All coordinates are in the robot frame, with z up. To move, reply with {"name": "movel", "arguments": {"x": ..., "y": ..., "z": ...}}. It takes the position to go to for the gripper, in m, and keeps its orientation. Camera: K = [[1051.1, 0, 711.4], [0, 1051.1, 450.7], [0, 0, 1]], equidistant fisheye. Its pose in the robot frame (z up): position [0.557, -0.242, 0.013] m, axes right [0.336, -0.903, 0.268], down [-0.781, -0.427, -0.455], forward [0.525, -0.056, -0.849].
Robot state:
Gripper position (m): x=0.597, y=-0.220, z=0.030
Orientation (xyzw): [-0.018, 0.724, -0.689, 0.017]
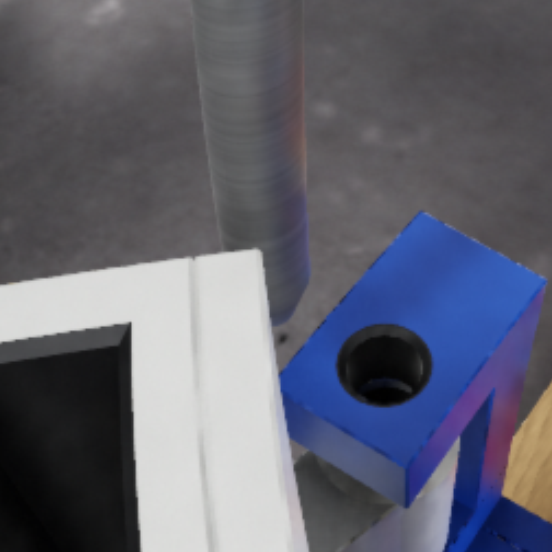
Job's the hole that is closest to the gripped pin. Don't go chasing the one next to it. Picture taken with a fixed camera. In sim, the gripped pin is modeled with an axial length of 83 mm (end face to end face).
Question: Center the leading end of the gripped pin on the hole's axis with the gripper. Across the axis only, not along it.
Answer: {"name": "movel", "arguments": {"x": 0.603, "y": -0.228, "z": 0.030}}
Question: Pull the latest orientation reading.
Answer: [-0.018, 0.724, -0.689, 0.017]
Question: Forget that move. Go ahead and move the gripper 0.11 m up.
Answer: {"name": "movel", "arguments": {"x": 0.597, "y": -0.220, "z": 0.140}}
